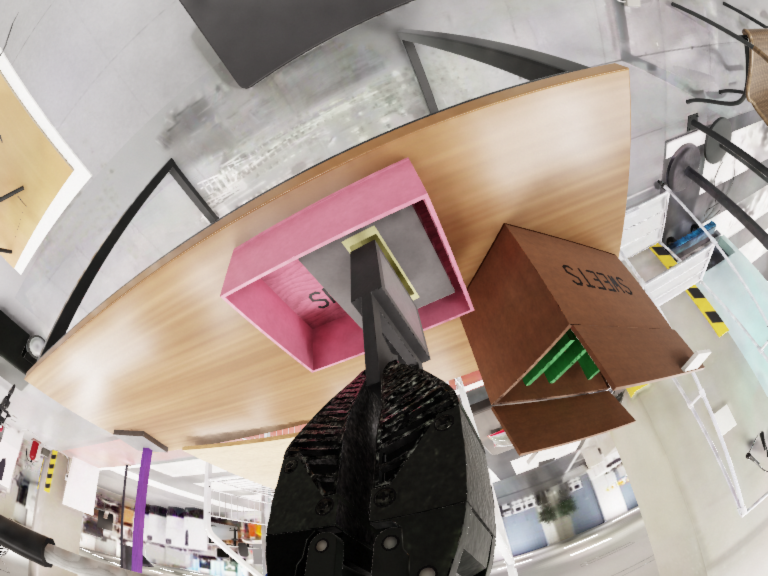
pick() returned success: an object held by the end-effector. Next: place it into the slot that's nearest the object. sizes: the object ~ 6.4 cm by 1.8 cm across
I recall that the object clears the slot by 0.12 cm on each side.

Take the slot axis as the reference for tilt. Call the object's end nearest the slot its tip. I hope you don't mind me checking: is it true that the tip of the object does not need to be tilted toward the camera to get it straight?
No

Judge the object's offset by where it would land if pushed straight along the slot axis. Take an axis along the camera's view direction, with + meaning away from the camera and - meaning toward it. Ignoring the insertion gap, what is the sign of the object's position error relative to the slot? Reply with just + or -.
-
